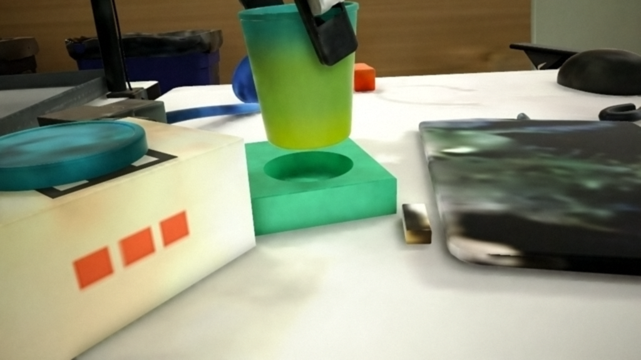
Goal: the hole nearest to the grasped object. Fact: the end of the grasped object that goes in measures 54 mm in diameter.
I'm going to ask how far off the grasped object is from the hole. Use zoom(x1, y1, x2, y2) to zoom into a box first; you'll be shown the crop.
zoom(170, 0, 480, 310)
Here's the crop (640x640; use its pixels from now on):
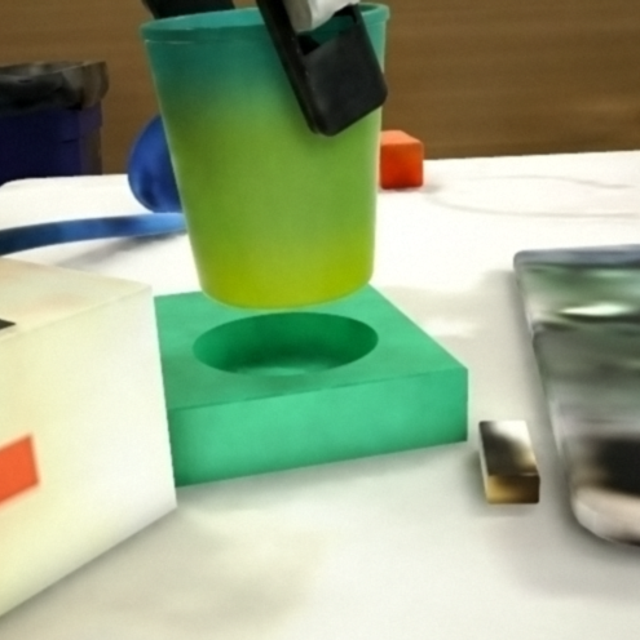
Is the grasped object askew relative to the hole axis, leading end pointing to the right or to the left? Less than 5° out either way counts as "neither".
neither
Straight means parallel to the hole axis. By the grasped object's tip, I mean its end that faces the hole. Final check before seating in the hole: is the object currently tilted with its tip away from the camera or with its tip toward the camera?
It is tilted with its tip 2° away from the camera.
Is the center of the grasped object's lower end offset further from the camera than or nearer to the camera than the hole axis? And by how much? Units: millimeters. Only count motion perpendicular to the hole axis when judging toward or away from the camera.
7.0 mm nearer
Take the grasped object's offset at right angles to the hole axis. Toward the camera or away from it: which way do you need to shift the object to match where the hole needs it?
Away
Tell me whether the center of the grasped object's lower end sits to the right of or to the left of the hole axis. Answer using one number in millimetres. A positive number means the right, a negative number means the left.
1.6
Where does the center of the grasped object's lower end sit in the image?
(287, 282)
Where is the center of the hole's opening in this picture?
(285, 341)
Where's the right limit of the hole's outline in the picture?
(378, 335)
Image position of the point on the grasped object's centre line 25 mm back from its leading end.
(279, 199)
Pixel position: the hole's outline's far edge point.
(283, 312)
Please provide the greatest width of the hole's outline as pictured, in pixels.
186
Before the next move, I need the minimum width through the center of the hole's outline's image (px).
62
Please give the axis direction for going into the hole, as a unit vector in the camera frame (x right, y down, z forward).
[0.05, 0.93, 0.36]
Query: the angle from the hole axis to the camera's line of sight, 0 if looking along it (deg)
70
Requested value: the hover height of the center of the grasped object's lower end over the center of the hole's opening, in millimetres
20.9
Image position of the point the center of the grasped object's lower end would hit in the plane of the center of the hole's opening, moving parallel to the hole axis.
(291, 348)
